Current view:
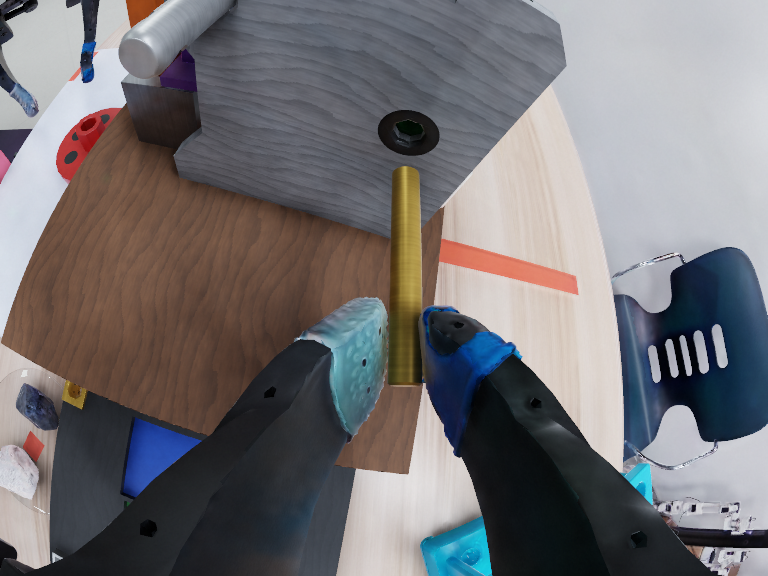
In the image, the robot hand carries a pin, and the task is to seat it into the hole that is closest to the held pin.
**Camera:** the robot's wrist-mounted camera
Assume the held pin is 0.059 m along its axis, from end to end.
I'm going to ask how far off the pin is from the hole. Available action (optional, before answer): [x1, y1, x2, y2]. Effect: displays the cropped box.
[300, 50, 520, 270]
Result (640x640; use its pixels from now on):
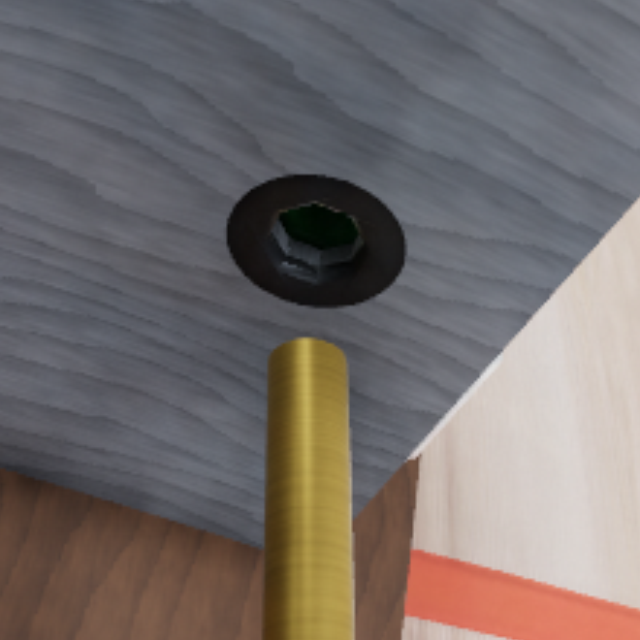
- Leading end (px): (307, 359)
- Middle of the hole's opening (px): (316, 243)
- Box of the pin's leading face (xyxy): [267, 334, 346, 383]
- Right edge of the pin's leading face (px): (346, 363)
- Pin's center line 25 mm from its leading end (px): (308, 580)
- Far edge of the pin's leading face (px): (301, 382)
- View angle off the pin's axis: 51°
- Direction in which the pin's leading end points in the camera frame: [0.03, -0.94, 0.34]
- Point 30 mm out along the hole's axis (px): (262, 481)
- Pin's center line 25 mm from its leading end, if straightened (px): (262, 568)
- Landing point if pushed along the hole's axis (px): (319, 302)
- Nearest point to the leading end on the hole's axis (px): (303, 300)
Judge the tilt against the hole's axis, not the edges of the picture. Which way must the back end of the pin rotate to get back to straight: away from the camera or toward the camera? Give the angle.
Toward the camera, 2°
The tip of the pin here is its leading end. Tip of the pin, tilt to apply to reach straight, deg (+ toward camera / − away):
-2°
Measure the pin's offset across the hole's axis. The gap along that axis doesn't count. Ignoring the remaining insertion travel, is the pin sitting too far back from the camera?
Yes.
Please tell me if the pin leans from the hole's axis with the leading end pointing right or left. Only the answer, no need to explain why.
Left
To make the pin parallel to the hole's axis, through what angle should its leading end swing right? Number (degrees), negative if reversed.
10
